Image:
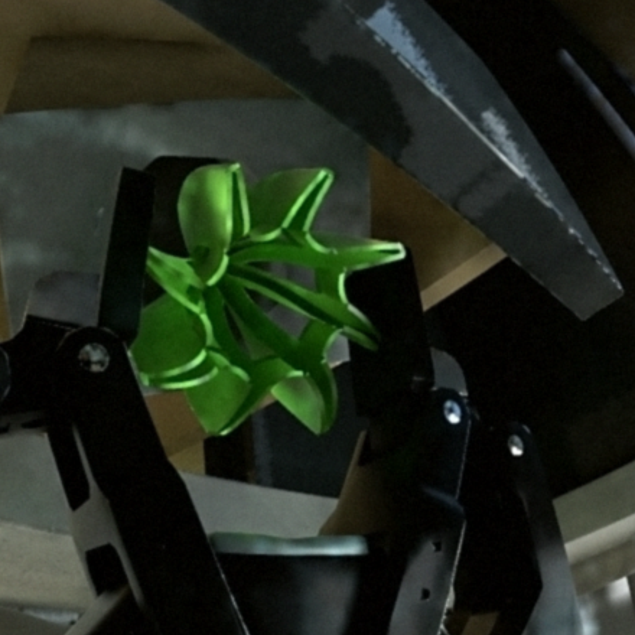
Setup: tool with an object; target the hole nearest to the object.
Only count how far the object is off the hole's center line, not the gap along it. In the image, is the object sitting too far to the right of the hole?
Yes

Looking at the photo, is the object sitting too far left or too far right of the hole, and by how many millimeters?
Too far right, 2.0 mm

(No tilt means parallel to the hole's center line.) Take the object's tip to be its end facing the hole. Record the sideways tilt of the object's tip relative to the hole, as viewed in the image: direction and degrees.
Left, 3.0°

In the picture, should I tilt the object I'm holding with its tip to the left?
No

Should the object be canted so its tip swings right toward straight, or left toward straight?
Right

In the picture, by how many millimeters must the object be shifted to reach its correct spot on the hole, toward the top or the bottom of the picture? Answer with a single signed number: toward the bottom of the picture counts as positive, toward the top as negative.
-1.5 mm

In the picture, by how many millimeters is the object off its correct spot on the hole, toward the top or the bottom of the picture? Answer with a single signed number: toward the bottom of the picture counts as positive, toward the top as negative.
+1.5 mm

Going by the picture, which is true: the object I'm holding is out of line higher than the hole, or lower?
lower

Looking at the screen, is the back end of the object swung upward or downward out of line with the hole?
upward
